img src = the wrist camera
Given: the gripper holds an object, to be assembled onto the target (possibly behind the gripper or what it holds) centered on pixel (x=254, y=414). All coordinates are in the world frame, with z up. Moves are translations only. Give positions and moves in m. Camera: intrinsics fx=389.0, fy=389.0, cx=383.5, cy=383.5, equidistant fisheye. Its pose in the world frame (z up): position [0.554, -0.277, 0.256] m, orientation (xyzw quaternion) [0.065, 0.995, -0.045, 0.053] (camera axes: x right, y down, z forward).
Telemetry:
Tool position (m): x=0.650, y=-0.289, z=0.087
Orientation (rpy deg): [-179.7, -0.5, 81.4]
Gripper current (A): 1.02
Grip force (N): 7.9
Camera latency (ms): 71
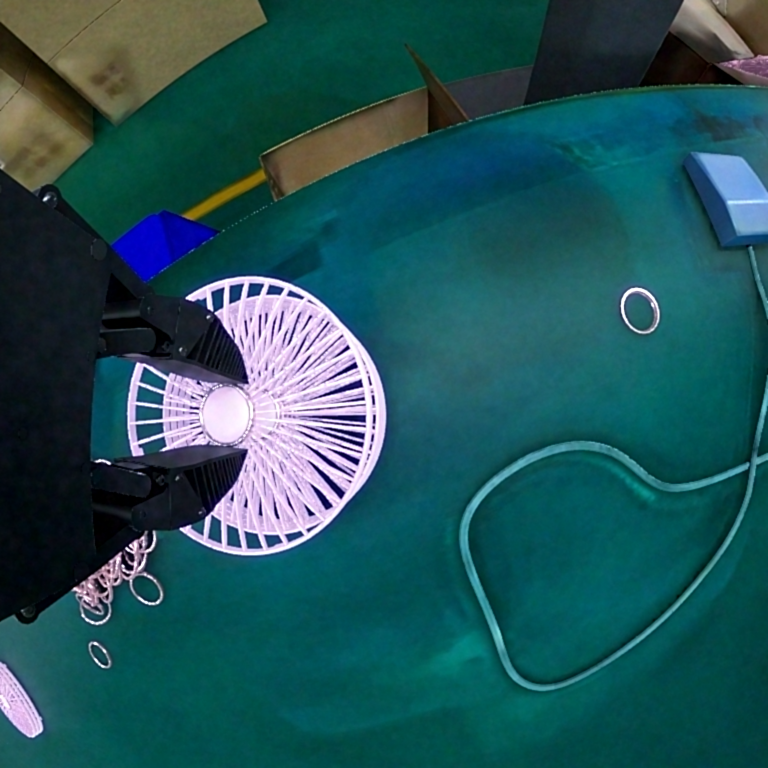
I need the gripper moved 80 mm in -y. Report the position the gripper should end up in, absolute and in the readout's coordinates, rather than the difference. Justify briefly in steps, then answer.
Now at x=0.650, y=-0.289, z=0.087
Move by x=0.000, y=-0.080, z=0.000
x: 0.650 + 0.000 = 0.650
y: -0.289 - 0.080 = -0.369
z: 0.087 + 0.000 = 0.087
Answer: x=0.650, y=-0.369, z=0.087

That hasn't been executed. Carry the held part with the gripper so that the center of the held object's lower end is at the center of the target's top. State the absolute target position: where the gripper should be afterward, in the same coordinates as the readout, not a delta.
x=0.650, y=-0.290, z=0.064

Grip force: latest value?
7.9 N
